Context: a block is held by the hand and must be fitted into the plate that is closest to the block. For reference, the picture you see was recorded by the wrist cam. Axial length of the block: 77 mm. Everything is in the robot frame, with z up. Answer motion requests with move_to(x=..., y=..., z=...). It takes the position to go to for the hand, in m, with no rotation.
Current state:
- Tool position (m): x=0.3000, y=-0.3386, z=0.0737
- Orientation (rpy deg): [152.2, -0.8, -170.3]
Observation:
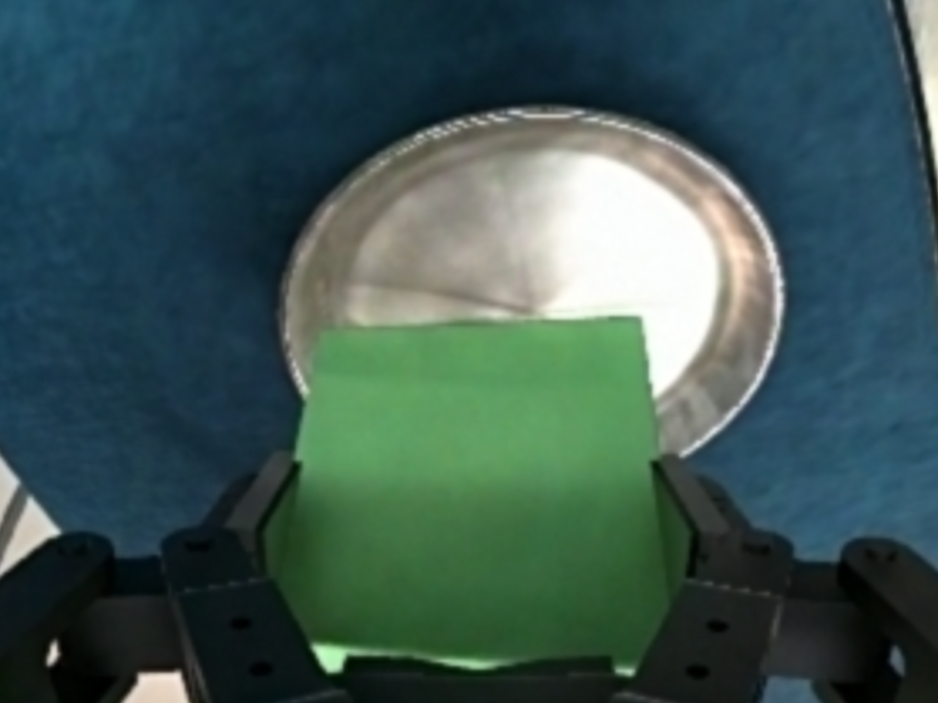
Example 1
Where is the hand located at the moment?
x=0.3000, y=-0.3386, z=0.0737
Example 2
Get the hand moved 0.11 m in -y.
move_to(x=0.3000, y=-0.4486, z=0.0737)
